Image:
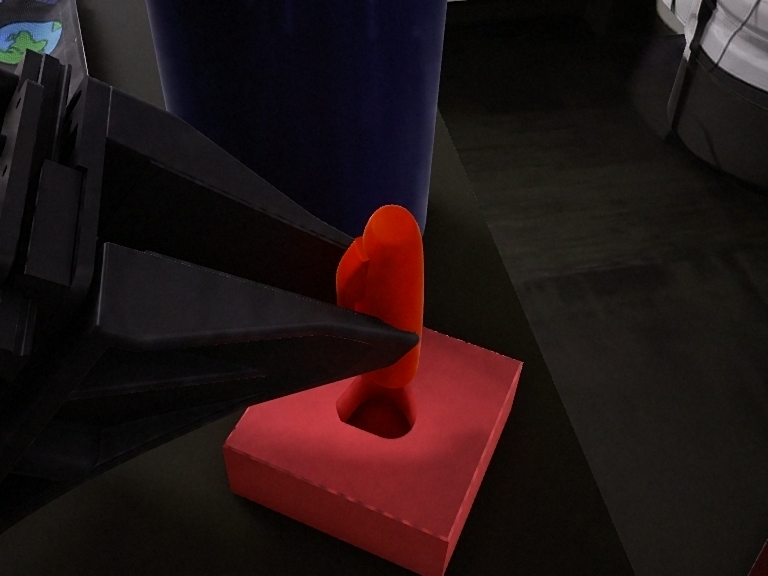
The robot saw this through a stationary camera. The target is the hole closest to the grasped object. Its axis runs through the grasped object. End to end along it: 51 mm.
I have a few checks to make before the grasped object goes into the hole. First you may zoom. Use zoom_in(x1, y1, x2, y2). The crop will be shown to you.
zoom_in(220, 110, 580, 470)
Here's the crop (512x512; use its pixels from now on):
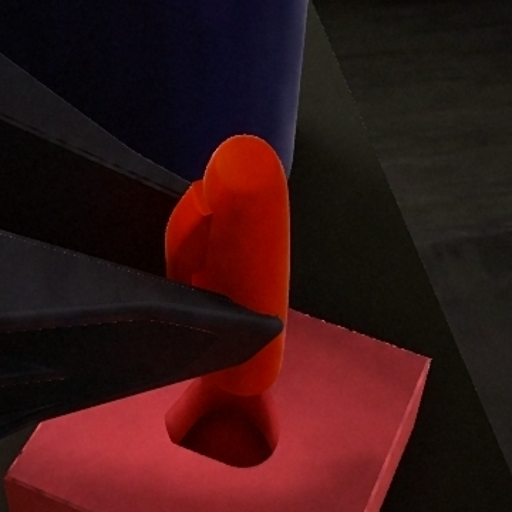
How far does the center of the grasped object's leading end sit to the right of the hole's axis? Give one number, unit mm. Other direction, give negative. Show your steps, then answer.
Lower end at (230, 346), hole at (227, 416)
Gap along the axis ≈ 22.5 mm
Pushed straight in, it lands at (227, 416)
Its miss has a component of 0.7 px left
Scale that way ≈ 4.97 px/mm
Offset = 0.7 / 4.97 = 0.1 mm
Answer: -0.1
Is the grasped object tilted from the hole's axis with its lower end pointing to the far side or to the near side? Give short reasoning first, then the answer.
If it were straight, the grasped object would be seen about 38° from end-on
It's seen about 34° from end-on
Its upper end leans 38 - 34 = 4° to the near side, so its lower end points to the far side
Answer: far side
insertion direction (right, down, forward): [-0.03, 0.68, 0.73]
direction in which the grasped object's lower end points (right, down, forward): [-0.03, 0.62, 0.78]
